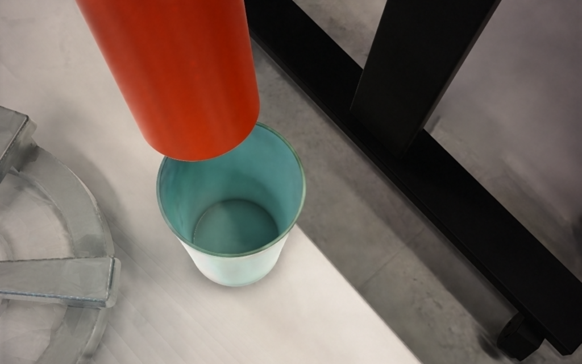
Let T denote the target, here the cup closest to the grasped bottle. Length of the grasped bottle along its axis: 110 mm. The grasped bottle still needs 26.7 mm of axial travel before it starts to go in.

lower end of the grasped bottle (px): (199, 110)
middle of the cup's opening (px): (231, 183)
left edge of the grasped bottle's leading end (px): (139, 121)
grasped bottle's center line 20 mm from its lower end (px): (184, 62)
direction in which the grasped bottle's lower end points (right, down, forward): [0.06, 0.50, 0.87]
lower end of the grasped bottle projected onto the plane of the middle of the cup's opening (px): (206, 150)

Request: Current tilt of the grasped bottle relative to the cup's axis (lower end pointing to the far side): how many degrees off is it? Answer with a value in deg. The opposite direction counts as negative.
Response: -9.3

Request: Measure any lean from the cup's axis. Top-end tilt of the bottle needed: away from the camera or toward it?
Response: The top end needs tilting 9.3° toward the camera.

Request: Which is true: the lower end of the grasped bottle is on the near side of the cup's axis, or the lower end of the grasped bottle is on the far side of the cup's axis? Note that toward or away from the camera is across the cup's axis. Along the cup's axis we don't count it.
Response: far side

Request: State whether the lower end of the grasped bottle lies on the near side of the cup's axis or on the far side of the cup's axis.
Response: far side

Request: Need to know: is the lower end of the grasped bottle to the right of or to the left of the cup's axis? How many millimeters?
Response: 6.8 mm left

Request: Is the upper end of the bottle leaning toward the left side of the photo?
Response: Yes

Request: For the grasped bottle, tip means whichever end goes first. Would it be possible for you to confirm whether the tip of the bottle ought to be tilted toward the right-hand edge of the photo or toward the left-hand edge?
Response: It ought to be tilted toward the left-hand edge.
